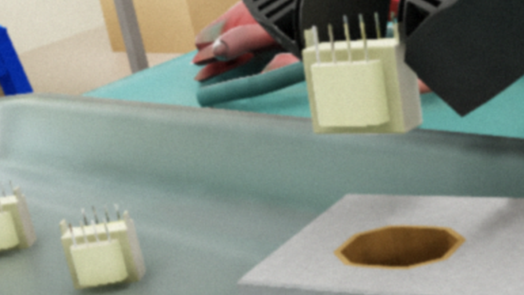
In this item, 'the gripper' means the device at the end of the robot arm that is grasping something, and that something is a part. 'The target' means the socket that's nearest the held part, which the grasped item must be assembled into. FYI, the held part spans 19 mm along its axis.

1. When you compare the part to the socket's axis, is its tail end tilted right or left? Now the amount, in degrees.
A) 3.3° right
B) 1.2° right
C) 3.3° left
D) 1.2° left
A

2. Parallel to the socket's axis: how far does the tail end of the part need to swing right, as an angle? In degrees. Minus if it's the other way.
-3.3

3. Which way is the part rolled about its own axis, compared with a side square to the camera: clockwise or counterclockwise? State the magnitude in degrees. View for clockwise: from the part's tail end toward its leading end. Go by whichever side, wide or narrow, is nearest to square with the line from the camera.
Clockwise, 30.9°

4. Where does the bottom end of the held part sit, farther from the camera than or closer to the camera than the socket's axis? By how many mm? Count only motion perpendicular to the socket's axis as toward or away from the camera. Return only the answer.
Closer, 1.0 mm

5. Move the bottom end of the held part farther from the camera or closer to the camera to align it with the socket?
Farther

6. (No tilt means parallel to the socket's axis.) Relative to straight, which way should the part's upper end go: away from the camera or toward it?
Its upper end should go toward the camera.

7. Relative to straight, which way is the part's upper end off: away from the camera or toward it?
Its upper end is off away from the camera.

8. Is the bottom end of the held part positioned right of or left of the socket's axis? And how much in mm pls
Left, 1.3 mm

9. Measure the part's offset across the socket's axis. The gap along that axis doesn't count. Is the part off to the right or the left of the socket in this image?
The left
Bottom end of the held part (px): (367, 129)
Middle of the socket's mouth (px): (398, 246)
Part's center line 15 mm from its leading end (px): (355, 40)
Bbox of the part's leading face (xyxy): [312, 124, 424, 135]
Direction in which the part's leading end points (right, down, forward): [0.15, 0.97, 0.19]
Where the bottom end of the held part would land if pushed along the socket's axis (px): (391, 249)
